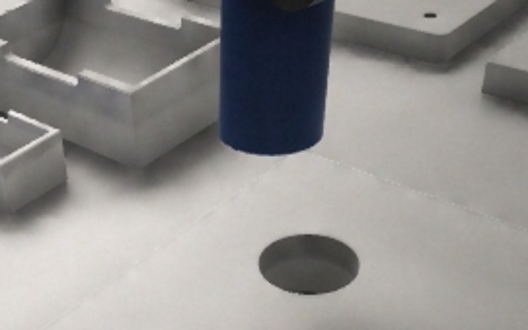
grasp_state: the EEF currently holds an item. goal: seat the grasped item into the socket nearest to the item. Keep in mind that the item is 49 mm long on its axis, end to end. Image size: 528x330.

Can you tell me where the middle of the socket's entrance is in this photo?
(308, 262)
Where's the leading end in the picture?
(270, 136)
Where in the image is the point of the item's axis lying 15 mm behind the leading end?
(275, 41)
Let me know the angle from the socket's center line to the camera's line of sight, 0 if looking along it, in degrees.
52°
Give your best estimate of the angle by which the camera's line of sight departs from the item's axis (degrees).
67°
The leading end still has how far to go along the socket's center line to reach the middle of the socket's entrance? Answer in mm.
26.2 mm
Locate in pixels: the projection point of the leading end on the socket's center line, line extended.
(315, 131)
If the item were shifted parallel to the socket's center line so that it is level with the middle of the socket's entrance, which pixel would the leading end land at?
(267, 266)
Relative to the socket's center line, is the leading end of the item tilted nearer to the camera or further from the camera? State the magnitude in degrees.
Nearer, 7°
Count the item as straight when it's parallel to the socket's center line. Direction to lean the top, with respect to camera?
Toward the camera.
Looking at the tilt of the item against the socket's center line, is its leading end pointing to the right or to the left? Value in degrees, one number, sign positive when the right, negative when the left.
-2
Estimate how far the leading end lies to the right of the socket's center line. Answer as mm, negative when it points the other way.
-7.0
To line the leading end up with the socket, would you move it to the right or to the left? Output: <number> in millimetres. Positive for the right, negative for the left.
7.0
